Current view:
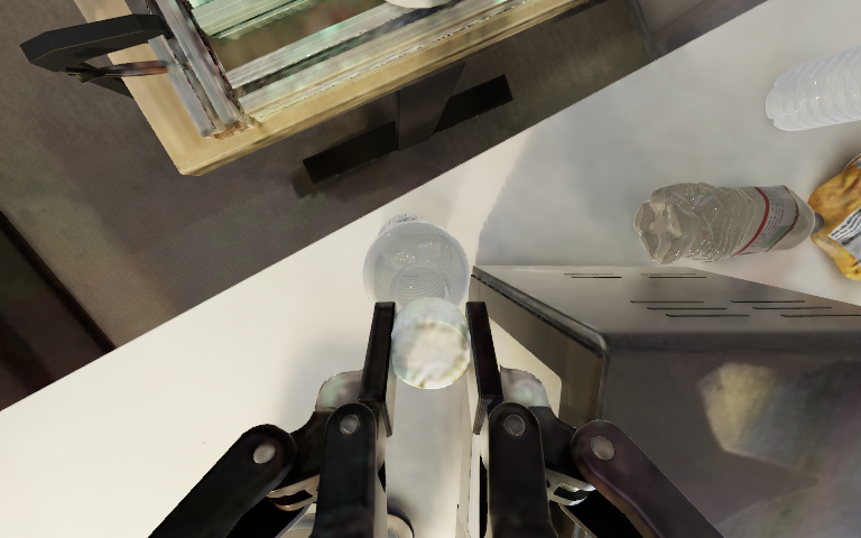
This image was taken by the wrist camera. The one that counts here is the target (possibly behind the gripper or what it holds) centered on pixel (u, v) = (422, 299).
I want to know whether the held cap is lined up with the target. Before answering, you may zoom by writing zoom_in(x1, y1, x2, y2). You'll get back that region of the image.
zoom_in(390, 240, 530, 380)
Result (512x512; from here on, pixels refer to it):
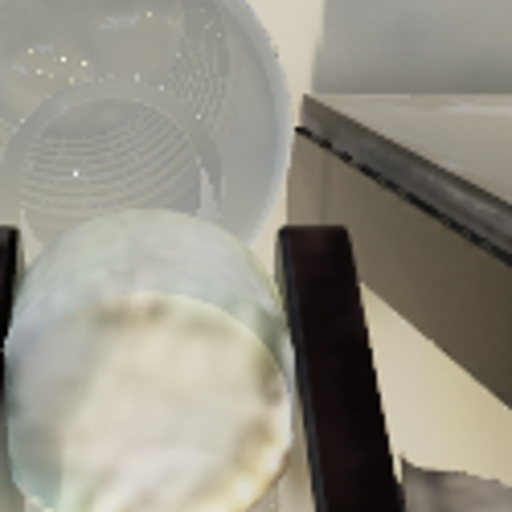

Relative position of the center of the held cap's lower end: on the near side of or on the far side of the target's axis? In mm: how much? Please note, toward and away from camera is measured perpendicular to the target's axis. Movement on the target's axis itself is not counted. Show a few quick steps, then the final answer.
Leading end at (146, 340), target at (119, 217)
Gap along the axis ≈ 33.9 mm
Pushed straight on, it lands at (119, 233)
Its miss has a component of 15.3 px to the far side
Scale that way ≈ 7.82 px/mm
Offset = 15.3 / 7.82 = 2.0 mm
So: 2.0 mm to the far side

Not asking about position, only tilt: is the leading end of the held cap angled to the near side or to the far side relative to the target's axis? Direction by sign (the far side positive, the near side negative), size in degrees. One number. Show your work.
If it were straight, the held cap would be seen about 23° from end-on
It's seen about 29° from end-on
Its tail end leans 29 - 23 = 6° to the far side, so its leading end points to the near side
So: -6

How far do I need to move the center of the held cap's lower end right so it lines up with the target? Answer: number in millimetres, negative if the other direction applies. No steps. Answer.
0.5

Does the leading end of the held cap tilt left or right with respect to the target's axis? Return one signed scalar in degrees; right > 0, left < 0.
6

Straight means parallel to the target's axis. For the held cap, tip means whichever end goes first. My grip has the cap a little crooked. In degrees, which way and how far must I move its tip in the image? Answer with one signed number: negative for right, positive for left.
6°

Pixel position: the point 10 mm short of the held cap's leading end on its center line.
(147, 396)

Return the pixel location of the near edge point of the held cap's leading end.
(111, 212)

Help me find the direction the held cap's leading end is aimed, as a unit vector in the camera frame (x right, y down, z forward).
[-0.01, -0.30, 0.95]

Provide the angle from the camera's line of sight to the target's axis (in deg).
17
